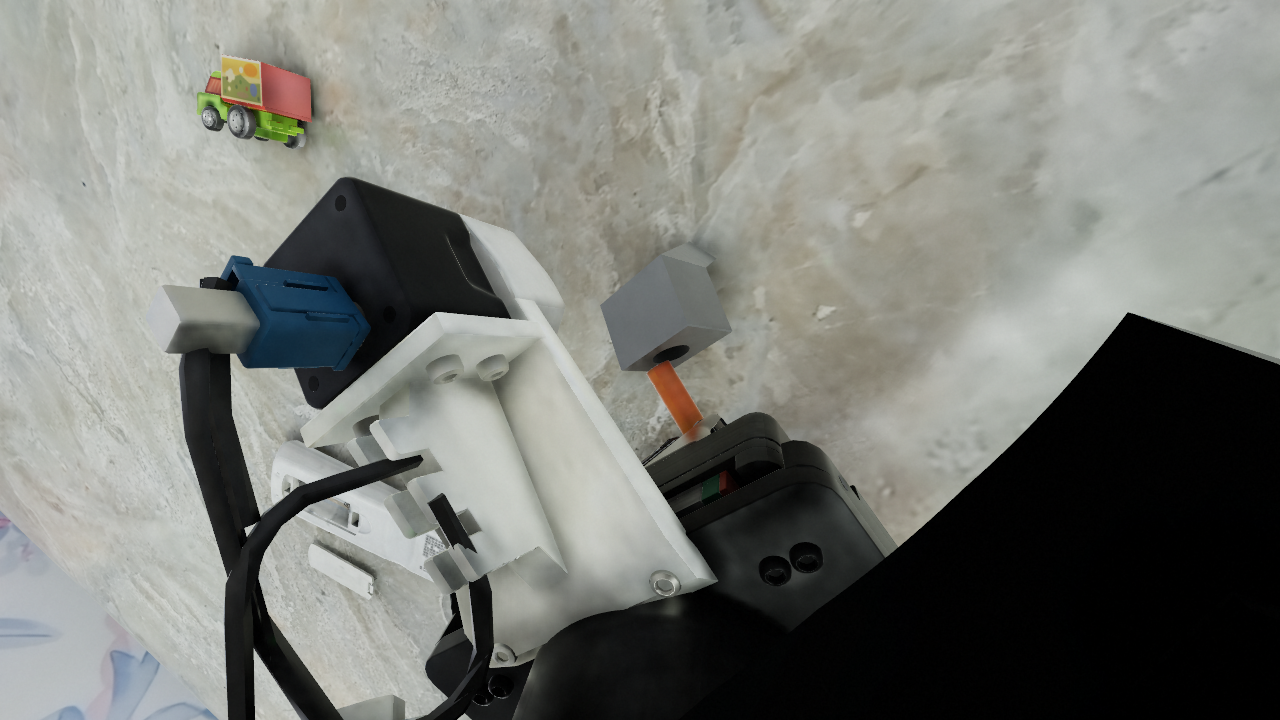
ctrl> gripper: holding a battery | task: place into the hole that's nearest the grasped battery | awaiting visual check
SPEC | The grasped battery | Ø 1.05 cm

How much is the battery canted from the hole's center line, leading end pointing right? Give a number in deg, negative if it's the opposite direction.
-11

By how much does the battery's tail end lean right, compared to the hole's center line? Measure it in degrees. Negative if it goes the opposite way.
+11

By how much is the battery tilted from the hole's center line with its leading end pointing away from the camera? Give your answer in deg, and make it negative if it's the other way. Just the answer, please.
-14

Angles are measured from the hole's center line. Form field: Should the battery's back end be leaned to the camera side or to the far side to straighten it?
The back end should be leaned 14° to the camera side.

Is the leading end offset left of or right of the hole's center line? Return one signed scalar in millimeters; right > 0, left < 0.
-6.9

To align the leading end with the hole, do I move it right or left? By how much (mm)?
6.9 mm right

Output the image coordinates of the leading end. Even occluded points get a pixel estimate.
(656, 365)

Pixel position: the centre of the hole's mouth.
(671, 354)

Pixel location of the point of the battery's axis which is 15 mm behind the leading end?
(676, 398)

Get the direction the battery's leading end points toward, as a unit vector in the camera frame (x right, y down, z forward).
[-0.51, -0.85, 0.10]

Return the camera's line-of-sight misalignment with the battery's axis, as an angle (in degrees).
86

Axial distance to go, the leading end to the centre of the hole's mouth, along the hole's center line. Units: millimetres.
2.5 mm
